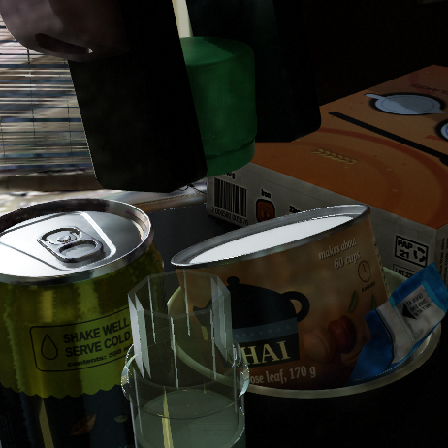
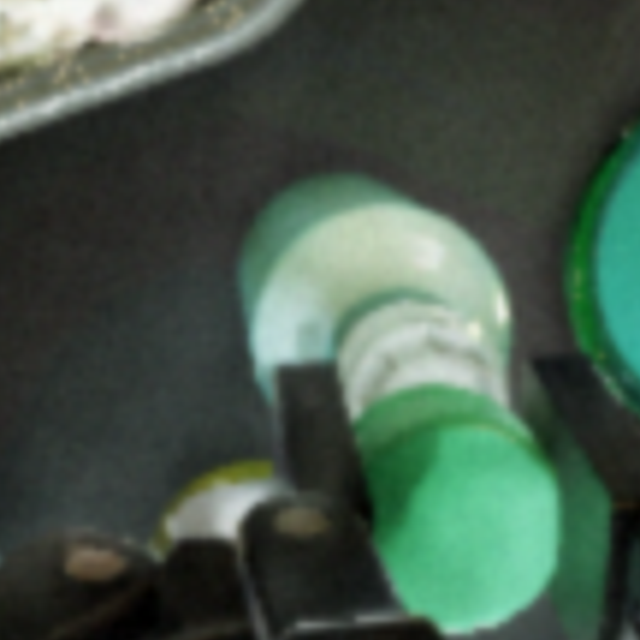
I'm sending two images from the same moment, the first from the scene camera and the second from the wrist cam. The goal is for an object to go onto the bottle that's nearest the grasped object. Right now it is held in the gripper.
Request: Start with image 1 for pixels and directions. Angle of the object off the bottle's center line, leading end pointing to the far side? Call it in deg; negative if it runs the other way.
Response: 1.1
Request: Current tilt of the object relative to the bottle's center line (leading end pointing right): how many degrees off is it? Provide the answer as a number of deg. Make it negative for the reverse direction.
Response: -0.9
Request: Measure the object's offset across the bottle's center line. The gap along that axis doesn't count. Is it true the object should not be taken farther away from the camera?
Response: Yes
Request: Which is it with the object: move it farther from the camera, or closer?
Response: Move it closer to the camera, 4 mm.
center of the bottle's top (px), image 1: (178, 292)
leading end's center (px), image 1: (189, 155)
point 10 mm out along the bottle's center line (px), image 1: (174, 247)
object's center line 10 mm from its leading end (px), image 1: (186, 103)
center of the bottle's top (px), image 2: (441, 423)
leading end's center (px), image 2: (429, 482)
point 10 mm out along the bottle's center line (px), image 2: (454, 441)
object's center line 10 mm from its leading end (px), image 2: (442, 504)
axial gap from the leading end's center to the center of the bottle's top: 27 mm
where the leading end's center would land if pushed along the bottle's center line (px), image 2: (399, 429)
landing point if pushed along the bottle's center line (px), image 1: (197, 280)
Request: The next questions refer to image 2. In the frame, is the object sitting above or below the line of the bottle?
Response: Below
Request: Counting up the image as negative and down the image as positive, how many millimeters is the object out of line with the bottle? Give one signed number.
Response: +1 mm
